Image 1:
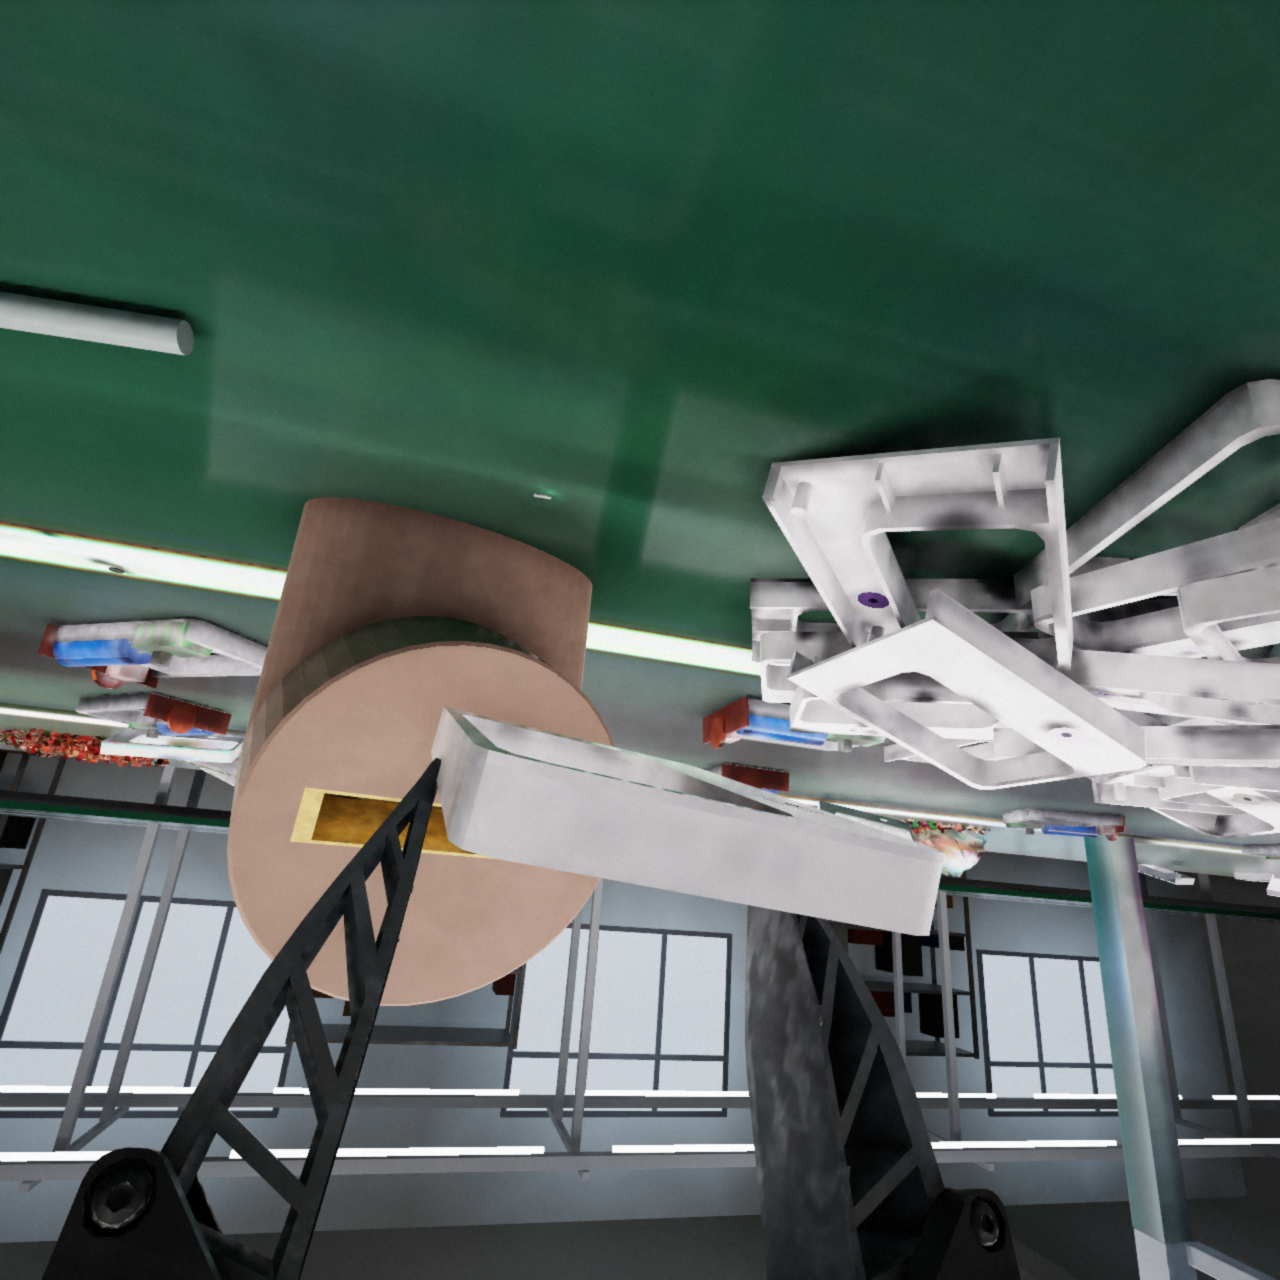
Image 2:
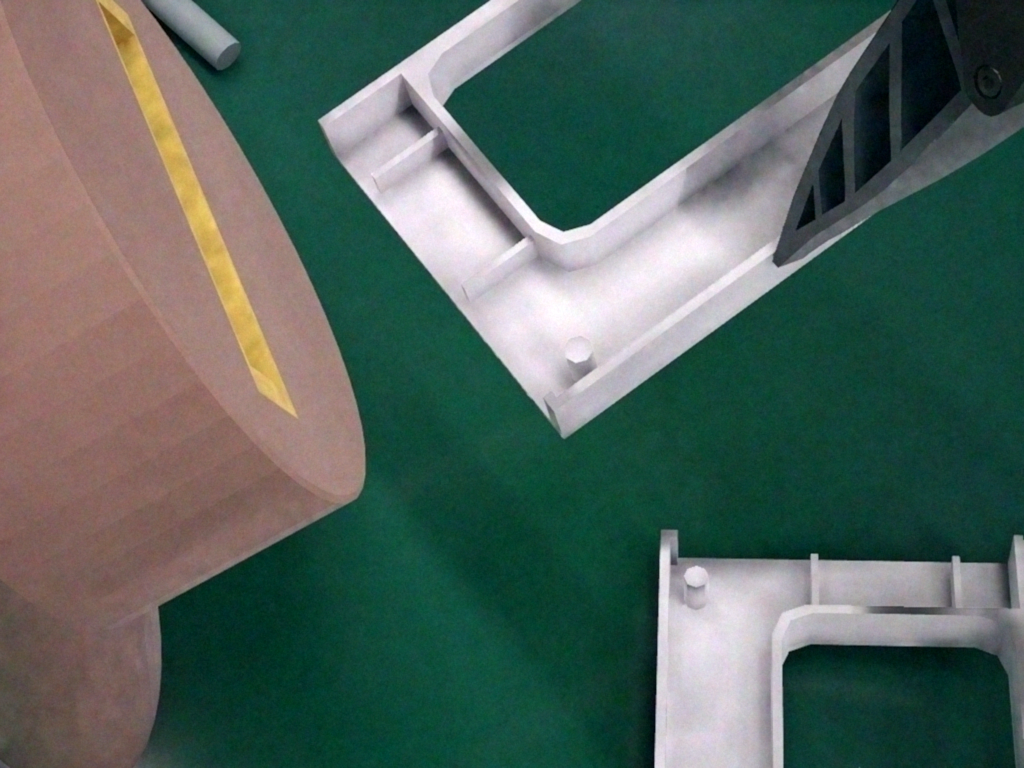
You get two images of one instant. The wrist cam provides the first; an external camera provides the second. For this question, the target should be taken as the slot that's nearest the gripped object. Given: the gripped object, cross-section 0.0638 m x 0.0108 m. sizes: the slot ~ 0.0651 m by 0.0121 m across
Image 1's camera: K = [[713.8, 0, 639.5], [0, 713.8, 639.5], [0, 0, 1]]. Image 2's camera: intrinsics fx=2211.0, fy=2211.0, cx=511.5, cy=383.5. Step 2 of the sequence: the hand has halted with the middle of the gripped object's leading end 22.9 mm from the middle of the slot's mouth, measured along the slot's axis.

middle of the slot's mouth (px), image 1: (448, 830)
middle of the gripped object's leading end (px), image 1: (568, 758)
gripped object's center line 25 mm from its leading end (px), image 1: (592, 772)
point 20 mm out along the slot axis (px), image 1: (466, 865)
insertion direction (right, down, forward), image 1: [-0.45, -0.19, 0.87]
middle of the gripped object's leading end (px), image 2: (437, 276)
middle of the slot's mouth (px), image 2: (189, 190)
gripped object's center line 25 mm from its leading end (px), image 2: (568, 183)
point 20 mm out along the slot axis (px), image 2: (307, 123)
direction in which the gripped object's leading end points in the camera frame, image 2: [-0.81, 0.58, -0.12]
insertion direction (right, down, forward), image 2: [-0.87, 0.47, 0.14]
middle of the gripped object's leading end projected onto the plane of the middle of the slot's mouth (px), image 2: (309, 347)
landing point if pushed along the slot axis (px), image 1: (538, 730)

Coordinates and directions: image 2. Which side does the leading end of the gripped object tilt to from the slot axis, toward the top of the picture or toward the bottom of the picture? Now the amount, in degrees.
6° down

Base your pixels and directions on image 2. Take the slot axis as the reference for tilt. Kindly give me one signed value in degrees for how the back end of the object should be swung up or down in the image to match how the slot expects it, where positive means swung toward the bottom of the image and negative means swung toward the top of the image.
+6°

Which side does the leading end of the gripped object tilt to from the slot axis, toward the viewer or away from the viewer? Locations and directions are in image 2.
toward

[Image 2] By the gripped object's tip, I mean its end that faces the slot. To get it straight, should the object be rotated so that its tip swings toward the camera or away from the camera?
Away from the camera

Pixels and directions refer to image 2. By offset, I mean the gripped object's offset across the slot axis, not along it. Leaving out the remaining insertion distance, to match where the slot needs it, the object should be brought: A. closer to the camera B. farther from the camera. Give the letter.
A

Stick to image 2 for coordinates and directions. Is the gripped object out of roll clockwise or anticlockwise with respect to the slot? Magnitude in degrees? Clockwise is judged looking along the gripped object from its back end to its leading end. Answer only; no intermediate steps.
1° clockwise

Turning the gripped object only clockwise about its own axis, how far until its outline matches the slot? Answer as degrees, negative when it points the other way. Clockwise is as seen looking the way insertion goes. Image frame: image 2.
-1

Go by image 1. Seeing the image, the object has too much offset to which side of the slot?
The right

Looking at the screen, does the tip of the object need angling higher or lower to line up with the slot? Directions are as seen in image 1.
Higher
